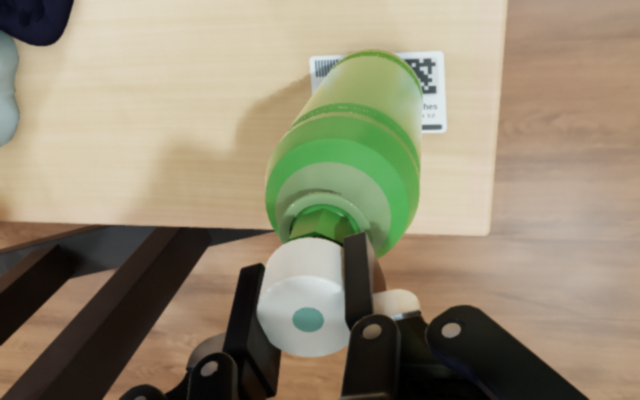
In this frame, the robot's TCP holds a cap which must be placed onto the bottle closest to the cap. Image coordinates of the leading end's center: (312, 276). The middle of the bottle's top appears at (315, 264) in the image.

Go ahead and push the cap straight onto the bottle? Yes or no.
No. Tilt the cap's tail end 8° left, pivoting on its leading end. Then slide it straight on.

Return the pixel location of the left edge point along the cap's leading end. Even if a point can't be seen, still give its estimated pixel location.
(266, 264)

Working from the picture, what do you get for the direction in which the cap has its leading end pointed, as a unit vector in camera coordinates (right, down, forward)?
[0.05, -0.48, 0.87]

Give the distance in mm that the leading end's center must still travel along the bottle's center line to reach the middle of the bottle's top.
6 mm

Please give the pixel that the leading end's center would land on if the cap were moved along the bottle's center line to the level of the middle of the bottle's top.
(315, 265)

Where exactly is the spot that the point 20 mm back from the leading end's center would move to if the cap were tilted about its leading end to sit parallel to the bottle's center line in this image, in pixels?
(299, 315)
